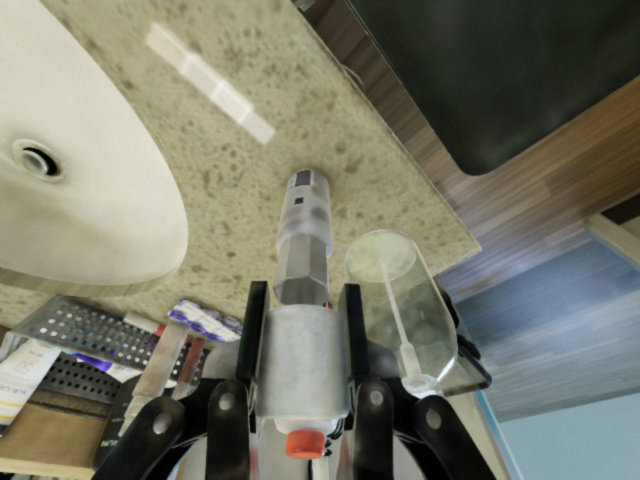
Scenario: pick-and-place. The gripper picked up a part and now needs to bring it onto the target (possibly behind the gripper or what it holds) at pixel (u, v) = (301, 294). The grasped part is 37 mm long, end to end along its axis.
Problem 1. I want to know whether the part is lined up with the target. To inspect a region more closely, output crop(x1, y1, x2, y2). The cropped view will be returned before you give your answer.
crop(210, 170, 480, 440)
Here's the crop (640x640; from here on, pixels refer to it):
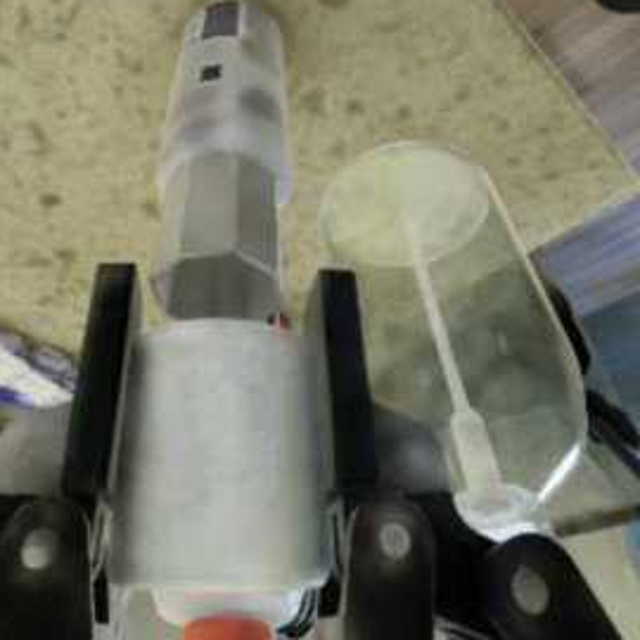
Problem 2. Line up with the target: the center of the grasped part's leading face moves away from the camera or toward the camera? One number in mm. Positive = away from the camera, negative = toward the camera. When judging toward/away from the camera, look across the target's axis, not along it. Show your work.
Leading end at (223, 351), target at (217, 294)
Gap along the axis ≈ 18.4 mm
Pushed straight on, it lands at (226, 275)
Its miss has a component of 19.1 px toward the camera
Scale that way ≈ 2.98 px/mm
Offset = 19.1 / 2.98 = 6.4 mm
Answer: 6.4
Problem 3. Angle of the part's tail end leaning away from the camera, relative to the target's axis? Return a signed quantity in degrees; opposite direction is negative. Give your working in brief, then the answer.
If it were straight, the part would be seen about 57° from end-on
It's seen about 70° from end-on
Its tail end leans 70 - 57 = 13° away from the camera, so its leading end points toward the camera
Answer: 13
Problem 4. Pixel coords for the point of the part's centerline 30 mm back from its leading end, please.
(216, 536)
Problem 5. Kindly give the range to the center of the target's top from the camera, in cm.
13.5 cm
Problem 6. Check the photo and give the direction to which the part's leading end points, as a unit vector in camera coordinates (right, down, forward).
[0.00, -0.79, 0.61]
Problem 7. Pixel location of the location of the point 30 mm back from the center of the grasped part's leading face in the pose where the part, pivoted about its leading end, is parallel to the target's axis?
(214, 525)
